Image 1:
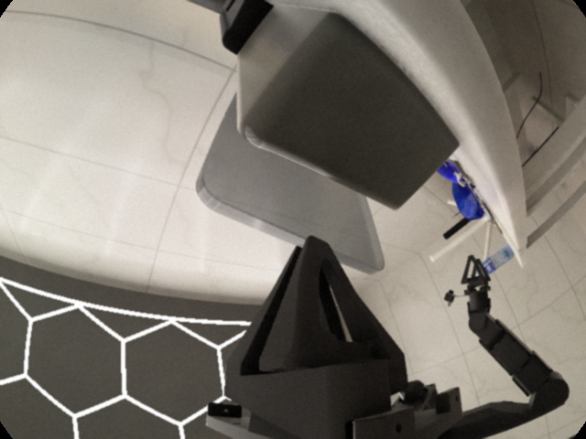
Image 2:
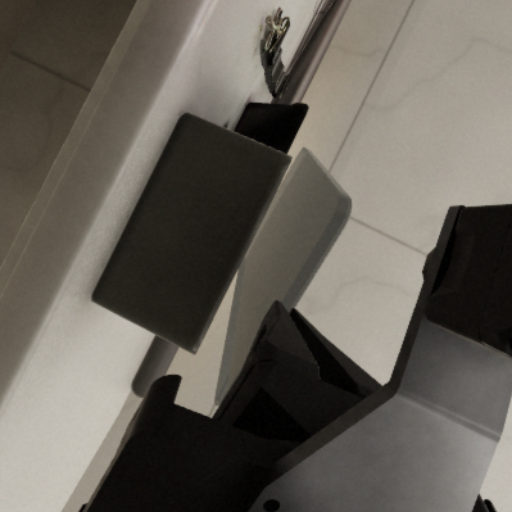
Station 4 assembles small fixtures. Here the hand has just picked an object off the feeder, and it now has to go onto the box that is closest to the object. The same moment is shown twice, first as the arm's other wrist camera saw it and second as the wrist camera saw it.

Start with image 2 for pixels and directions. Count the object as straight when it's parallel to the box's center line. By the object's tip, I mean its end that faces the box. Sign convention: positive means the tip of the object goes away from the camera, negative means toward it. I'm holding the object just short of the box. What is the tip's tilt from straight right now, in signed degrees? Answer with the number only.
-4.9

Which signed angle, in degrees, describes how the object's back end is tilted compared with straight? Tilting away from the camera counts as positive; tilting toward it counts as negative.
+4.9°

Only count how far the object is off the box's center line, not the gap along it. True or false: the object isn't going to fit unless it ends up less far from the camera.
False
